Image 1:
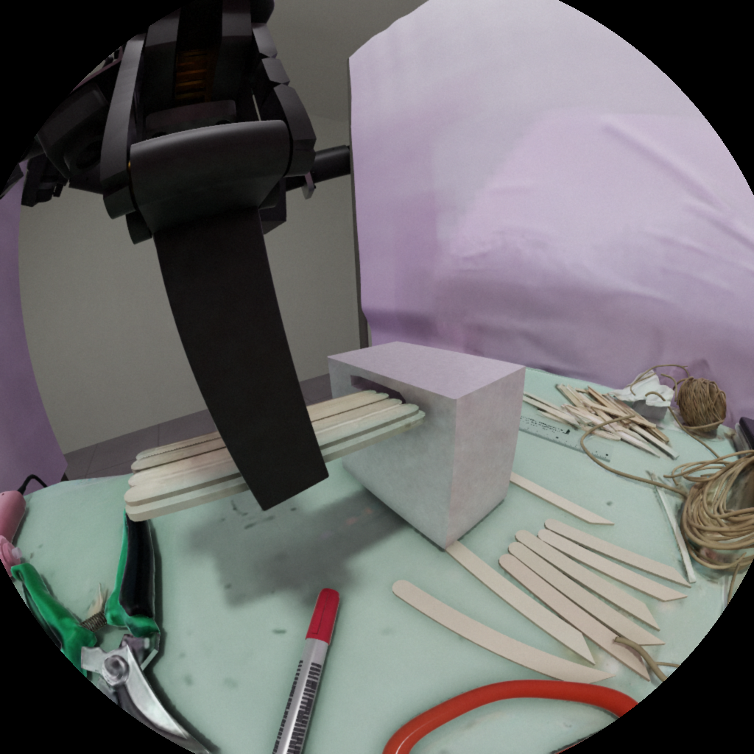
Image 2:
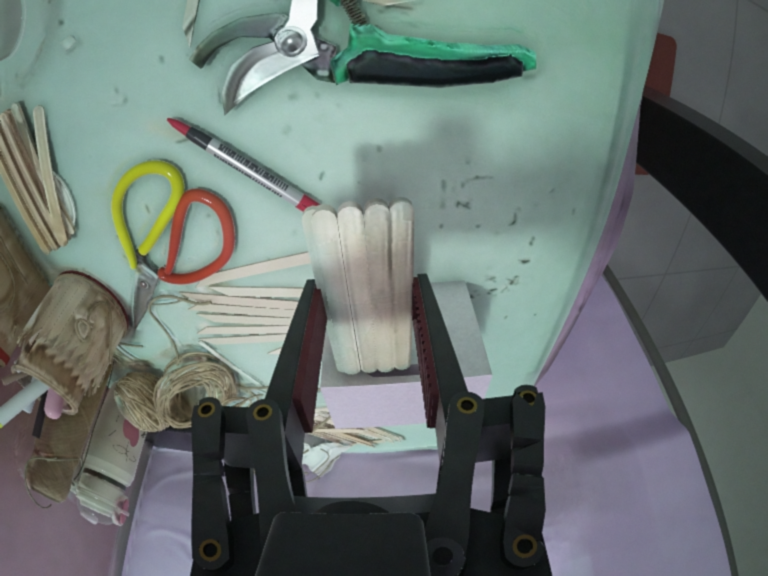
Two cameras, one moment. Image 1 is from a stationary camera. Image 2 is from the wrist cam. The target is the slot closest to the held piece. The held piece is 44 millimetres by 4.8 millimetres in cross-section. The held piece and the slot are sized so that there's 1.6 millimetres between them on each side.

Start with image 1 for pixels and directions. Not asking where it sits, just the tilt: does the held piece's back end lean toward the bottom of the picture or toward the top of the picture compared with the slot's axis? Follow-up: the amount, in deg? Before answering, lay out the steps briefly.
Leading end at (396, 401)
50 mm back along its center line: (292, 435)
If it were straight, that would be at (293, 437)
The difference has a component of 2.8 px toward the top of the picture
At about 2.65 px/mm, that's 2.8 / 2.65 = 1.1 mm
Its back end leans asin(1.1 / 50) = 1° that way, so its leading end points toward the bottom of the picture
So: Up, 1°
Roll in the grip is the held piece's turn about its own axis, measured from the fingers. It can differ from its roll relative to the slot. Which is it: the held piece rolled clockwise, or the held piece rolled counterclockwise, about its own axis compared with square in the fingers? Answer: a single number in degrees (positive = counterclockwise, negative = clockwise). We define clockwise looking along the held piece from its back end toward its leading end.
3
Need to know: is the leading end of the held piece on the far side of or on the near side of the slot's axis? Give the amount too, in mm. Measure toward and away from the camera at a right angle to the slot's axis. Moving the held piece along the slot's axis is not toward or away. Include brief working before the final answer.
Image 1: leading end at (396, 401), slot at (374, 389)
Image 2: leading end at (374, 369), slot at (405, 370)
Let g be the gap along the axis, d the offset away from image 1's camera, and s the offset downward in image 1
s ≈ 9.0 mm
In image 1 it looks -7.6 mm out along the axis: 0.85 g + 0.53 d - 0.02 s = -7.6
In image 2 it looks -18.9 mm across the axis (right is positive): 0.86 d - 0.51 s = -18.9
Solving: g = 1.6 mm, d = -16.6 mm
So: Near side, 16.6 mm
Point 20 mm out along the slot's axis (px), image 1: (340, 400)
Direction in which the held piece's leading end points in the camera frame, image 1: [0.81, -0.21, 0.55]
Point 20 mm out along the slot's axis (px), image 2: (405, 350)
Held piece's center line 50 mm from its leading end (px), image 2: (368, 315)
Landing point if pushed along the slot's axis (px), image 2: (374, 371)
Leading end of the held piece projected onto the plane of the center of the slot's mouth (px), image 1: (398, 400)
